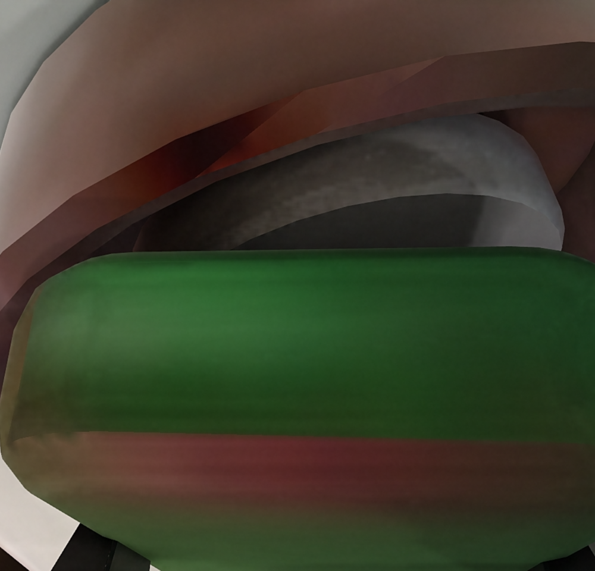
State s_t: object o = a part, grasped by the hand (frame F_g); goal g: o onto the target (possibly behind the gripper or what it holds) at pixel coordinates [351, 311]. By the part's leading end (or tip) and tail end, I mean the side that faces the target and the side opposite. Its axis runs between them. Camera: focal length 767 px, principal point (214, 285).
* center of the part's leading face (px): (325, 414)
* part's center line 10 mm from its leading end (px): (325, 509)
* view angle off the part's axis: 73°
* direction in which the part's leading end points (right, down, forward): [0.06, -0.89, 0.45]
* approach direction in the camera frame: [-0.16, -0.88, 0.45]
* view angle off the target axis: 67°
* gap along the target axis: 11 mm
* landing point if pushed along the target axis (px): (303, 323)
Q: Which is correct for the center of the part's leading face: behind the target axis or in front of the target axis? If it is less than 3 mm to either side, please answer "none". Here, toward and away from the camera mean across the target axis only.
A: none
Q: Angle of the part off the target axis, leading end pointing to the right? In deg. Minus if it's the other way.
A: +13
